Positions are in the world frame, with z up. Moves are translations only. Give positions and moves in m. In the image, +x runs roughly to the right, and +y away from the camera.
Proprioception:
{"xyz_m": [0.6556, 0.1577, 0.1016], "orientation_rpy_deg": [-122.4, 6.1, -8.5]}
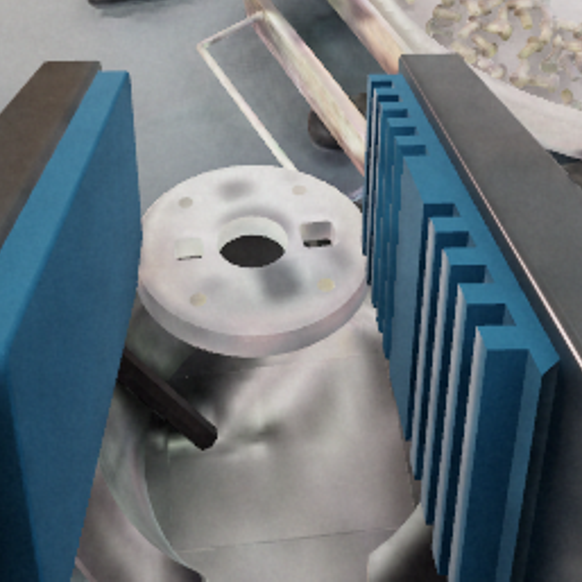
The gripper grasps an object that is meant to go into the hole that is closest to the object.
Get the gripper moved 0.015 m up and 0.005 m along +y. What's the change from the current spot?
[0.0000, 0.0050, 0.0150]
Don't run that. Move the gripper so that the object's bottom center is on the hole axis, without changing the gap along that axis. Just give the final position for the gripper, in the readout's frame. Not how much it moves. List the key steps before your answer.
Now at [0.6556, 0.1577, 0.1016]
Move by [-0.0014, -0.0122, 0.0000]
x: 0.6556 - 0.0014 = 0.6542
y: 0.1577 - 0.0122 = 0.1455
z: 0.1016 + 0.0000 = 0.1016
Answer: [0.6542, 0.1455, 0.1016]
